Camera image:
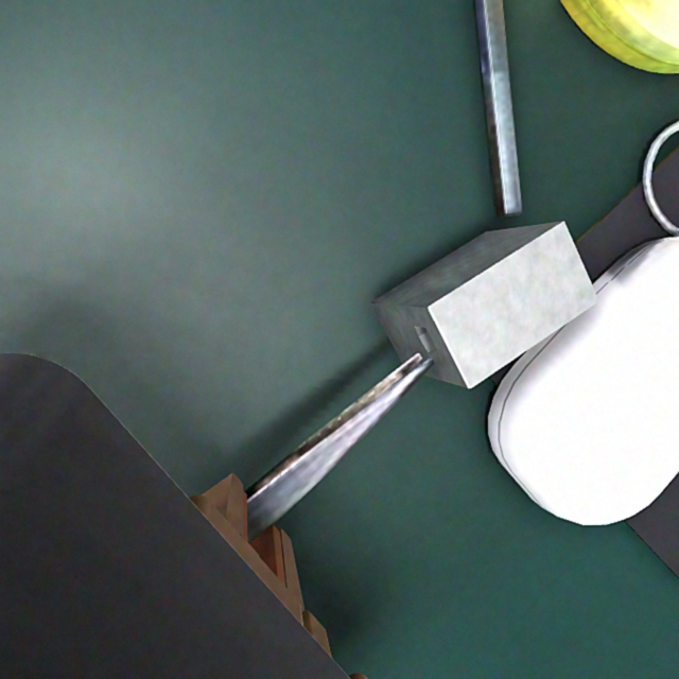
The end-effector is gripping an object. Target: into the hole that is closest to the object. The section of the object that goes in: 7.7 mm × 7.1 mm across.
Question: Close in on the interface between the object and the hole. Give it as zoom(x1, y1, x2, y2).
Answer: zoom(330, 250, 490, 410)
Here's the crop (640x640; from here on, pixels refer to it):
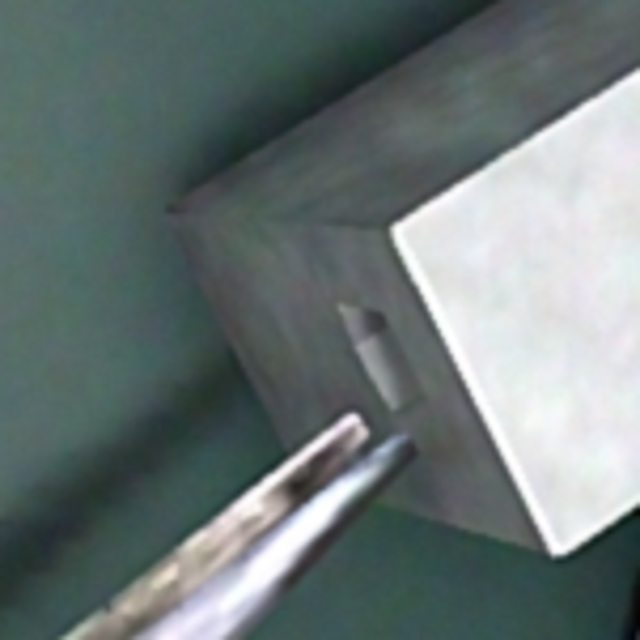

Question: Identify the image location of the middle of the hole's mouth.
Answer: (385, 362)

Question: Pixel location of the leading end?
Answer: (384, 433)

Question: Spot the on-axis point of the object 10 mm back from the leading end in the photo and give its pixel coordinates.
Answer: (278, 528)

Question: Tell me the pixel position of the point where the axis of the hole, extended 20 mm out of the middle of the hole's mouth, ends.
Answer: (142, 520)

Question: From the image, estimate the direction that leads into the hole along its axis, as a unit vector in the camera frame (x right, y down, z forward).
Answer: [0.83, -0.51, 0.23]

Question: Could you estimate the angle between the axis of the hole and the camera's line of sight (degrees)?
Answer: 70.4°

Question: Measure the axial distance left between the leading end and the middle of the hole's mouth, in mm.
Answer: 2 mm

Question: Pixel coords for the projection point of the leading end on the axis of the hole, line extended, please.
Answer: (363, 376)

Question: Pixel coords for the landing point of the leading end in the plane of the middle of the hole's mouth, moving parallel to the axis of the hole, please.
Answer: (406, 418)

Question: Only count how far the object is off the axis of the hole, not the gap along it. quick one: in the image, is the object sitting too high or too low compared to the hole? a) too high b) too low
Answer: b

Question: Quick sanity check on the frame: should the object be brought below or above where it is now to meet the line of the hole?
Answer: Above

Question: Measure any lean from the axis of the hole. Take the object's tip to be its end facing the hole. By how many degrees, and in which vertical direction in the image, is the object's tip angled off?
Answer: 8.2° up

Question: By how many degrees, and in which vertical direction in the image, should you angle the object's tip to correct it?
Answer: 8.2° down

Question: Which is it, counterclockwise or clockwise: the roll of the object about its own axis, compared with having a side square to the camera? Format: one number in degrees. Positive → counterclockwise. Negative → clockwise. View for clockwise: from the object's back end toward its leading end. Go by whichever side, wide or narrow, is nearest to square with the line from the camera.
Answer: -33.1

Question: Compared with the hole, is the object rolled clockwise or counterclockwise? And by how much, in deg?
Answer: clockwise, 11.5°

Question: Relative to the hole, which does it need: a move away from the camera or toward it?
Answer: toward

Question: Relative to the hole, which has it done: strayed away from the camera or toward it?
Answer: away
